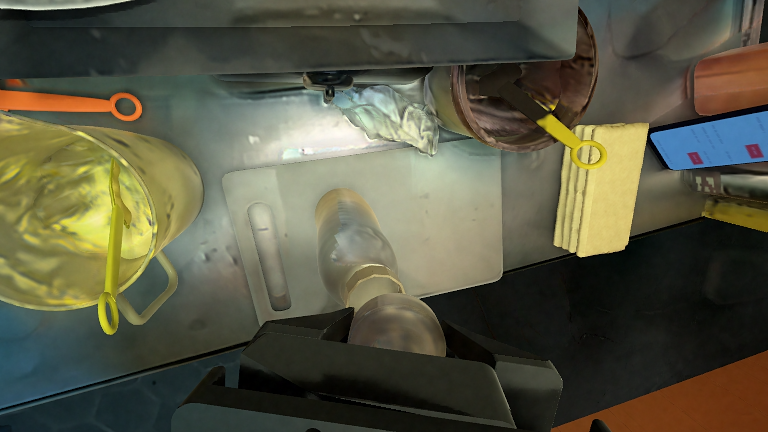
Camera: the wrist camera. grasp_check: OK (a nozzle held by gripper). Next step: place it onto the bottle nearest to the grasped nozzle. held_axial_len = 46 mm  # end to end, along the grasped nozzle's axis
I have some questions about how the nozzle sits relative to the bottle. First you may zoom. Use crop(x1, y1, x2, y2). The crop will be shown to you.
crop(300, 190, 510, 400)
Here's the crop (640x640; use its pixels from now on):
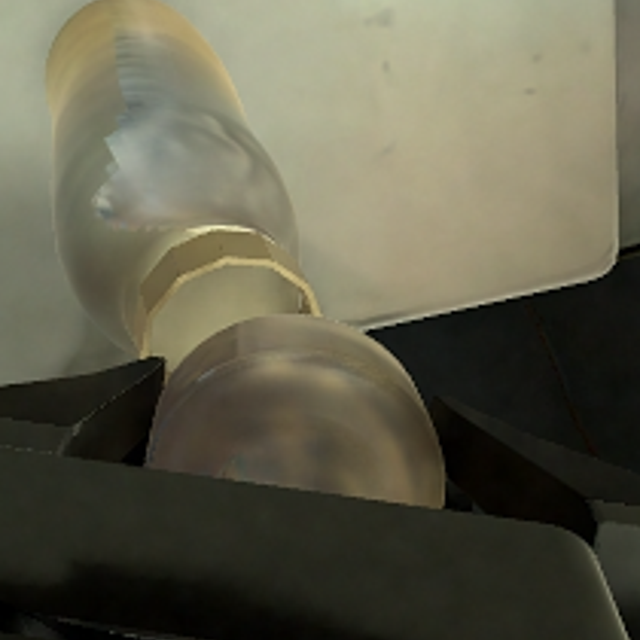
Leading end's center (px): [290, 436]
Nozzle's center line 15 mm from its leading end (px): [287, 485]
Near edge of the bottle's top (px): [203, 264]
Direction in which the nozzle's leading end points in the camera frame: [0.05, -0.15, 0.99]
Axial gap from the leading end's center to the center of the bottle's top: 50.9 mm
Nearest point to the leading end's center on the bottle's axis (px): [293, 496]
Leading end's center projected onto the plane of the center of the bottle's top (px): [230, 294]
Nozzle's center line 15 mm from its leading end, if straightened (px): [314, 495]
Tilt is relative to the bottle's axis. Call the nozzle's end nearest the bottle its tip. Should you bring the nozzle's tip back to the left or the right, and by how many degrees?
The left, 12°
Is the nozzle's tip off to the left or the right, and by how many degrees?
The right, 12°
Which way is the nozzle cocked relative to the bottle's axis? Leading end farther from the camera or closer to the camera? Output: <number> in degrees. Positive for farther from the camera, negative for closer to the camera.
+12
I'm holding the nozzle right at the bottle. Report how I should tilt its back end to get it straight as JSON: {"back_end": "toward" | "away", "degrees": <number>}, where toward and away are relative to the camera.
{"back_end": "away", "degrees": 12}
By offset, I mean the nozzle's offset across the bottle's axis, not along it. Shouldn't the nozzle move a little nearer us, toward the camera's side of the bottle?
No
